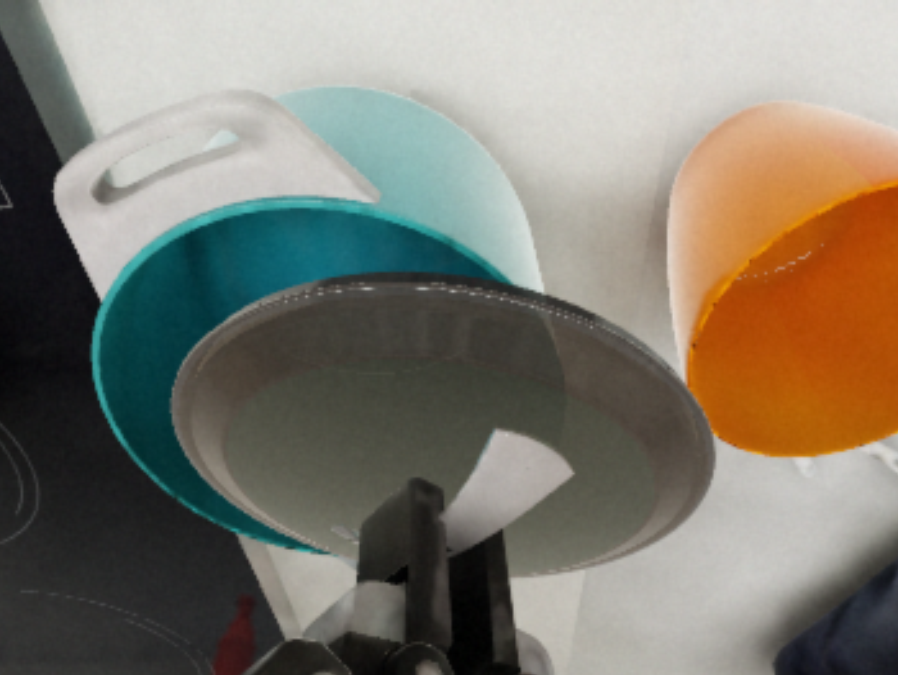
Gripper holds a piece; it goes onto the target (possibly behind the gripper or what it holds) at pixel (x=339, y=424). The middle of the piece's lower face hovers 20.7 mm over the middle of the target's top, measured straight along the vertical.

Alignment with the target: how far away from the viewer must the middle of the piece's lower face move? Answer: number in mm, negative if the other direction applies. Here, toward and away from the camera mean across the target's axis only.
11.0
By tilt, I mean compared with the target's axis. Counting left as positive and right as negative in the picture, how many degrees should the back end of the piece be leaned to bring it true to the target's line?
-4.7°
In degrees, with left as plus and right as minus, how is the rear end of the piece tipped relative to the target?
+4.7°
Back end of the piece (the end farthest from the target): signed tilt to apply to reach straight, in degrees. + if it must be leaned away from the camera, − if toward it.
-13.1°
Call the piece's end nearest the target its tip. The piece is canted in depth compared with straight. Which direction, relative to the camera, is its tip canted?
Toward the camera
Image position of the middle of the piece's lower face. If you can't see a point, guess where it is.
(445, 462)
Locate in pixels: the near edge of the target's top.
(339, 201)
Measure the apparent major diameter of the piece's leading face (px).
521 px
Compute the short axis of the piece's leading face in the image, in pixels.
284 px
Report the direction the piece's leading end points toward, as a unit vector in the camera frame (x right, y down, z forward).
[0.09, -0.87, 0.48]
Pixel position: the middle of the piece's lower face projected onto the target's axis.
(330, 486)
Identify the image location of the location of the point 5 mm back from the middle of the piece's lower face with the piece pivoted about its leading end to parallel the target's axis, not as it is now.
(445, 479)
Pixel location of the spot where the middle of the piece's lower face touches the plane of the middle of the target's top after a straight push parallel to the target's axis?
(444, 400)
